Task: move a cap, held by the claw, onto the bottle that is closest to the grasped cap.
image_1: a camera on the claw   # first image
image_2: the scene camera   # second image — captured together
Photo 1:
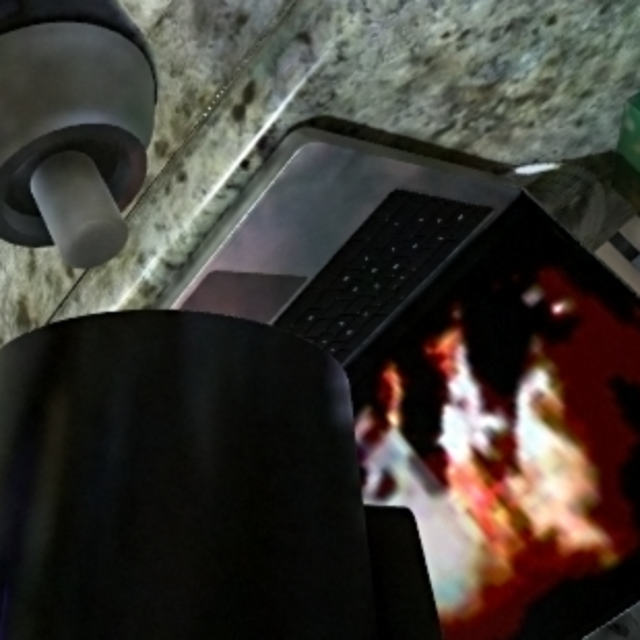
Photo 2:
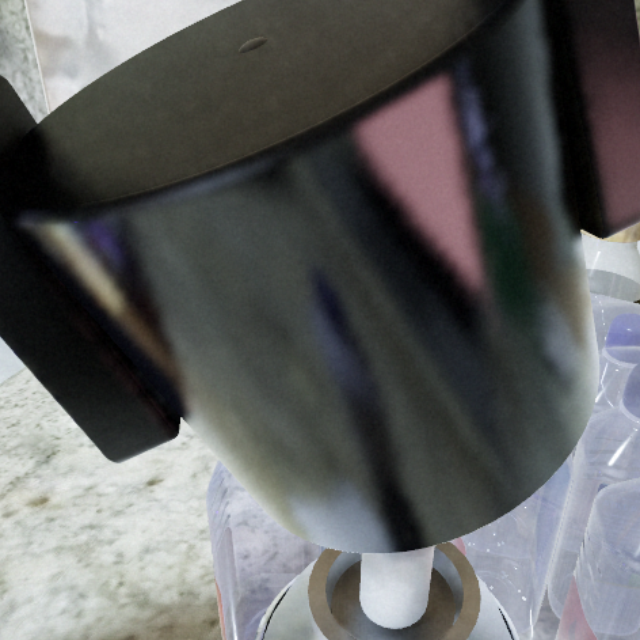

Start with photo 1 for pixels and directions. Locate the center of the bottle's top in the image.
[97, 248]
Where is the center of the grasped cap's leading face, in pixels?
[165, 396]
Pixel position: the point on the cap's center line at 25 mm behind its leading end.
[159, 593]
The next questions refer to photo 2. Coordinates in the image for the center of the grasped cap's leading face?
[407, 378]
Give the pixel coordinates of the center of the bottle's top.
[399, 527]
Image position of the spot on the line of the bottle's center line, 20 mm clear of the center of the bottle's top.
[407, 427]
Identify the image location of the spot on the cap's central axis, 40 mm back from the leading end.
[283, 111]
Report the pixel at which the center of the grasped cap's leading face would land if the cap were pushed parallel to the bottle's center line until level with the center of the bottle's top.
[395, 526]
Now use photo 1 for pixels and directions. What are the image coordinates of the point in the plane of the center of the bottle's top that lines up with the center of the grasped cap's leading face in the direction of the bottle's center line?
[94, 248]
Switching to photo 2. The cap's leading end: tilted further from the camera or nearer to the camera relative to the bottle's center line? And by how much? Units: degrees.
Further, 16.4 degrees
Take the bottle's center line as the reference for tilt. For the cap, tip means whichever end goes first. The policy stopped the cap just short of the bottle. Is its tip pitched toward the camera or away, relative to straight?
Its tip is pitched away from the camera.
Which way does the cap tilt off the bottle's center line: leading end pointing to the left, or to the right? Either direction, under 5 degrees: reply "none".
Right
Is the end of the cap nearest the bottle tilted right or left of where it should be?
right
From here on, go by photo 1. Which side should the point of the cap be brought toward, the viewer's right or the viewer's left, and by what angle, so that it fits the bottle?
The viewer's left, 26.0°
